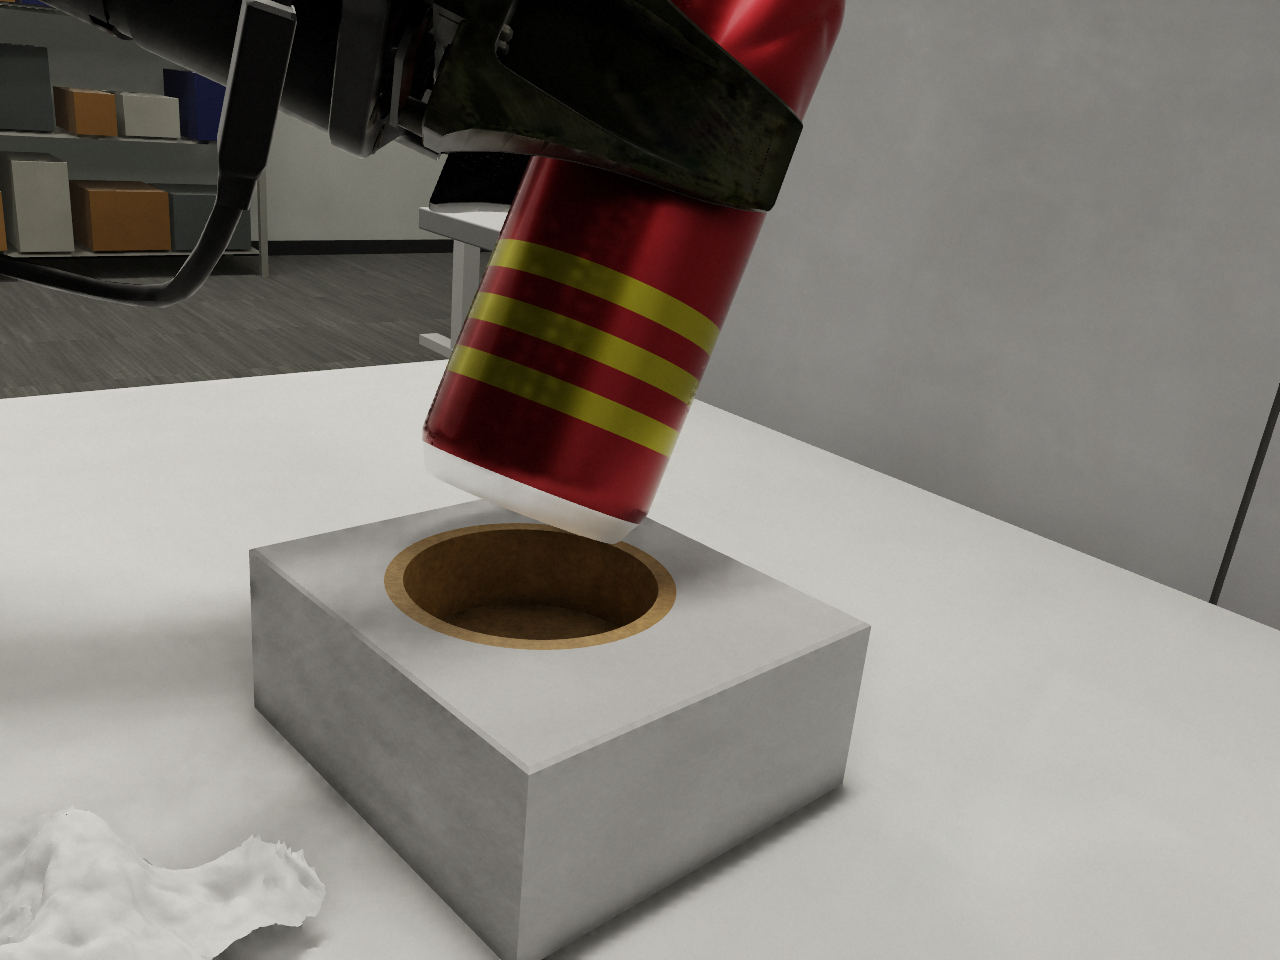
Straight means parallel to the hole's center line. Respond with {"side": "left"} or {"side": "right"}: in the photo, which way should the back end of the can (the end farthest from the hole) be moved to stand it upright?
{"side": "left"}

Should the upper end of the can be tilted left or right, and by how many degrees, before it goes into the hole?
Left, 18.3 degrees

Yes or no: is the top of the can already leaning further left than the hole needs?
no

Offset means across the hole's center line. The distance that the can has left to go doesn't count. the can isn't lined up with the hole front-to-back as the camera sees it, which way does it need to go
forward, toward the camera

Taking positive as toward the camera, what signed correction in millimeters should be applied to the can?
+13 mm

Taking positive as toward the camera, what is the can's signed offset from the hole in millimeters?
-13 mm

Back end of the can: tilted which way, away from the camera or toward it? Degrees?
Away from the camera, 18.2°

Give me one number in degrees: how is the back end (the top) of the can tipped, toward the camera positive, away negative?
-18.2°

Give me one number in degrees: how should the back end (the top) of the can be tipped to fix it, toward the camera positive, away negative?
+18.2°

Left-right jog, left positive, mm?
-4 mm

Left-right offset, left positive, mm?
4 mm

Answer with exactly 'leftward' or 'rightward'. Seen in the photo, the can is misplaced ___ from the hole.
leftward
